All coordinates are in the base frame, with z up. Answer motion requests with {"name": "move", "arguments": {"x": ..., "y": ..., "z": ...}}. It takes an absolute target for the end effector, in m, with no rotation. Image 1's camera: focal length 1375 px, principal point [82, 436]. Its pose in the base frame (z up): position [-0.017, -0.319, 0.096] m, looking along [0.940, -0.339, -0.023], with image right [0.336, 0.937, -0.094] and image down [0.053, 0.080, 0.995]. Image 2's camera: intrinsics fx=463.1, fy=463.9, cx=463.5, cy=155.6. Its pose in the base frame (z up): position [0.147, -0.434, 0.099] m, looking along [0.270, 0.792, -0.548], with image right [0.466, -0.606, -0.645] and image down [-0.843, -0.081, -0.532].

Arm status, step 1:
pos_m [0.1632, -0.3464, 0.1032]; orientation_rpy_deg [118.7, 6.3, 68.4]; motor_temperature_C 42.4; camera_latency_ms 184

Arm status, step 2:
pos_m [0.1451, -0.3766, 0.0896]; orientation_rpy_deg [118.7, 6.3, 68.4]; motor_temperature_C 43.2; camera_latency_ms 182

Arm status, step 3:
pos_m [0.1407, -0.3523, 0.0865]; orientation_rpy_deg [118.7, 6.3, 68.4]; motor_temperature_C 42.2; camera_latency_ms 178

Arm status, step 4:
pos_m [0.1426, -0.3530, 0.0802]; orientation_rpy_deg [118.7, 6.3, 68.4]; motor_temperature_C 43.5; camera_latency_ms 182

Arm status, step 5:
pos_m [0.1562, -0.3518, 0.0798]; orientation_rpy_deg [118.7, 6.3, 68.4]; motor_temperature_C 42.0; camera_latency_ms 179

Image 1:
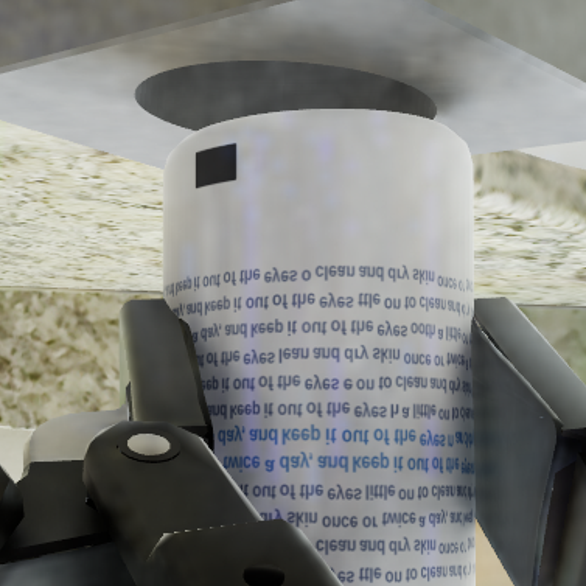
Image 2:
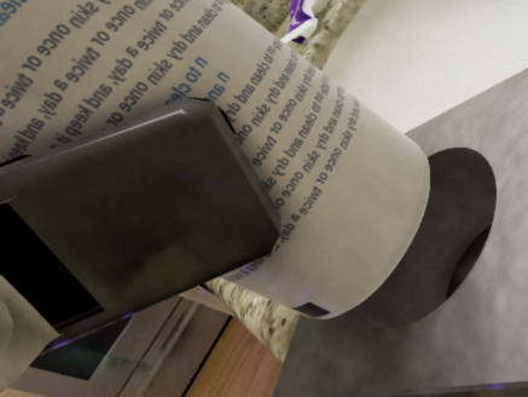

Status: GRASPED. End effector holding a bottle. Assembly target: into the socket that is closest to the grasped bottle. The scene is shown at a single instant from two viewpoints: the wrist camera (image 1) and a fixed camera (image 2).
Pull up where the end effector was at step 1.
[0.1632, -0.3464, 0.1032]
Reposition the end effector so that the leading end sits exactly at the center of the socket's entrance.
{"name": "move", "arguments": {"x": 0.1607, "y": -0.3572, "z": 0.0741}}
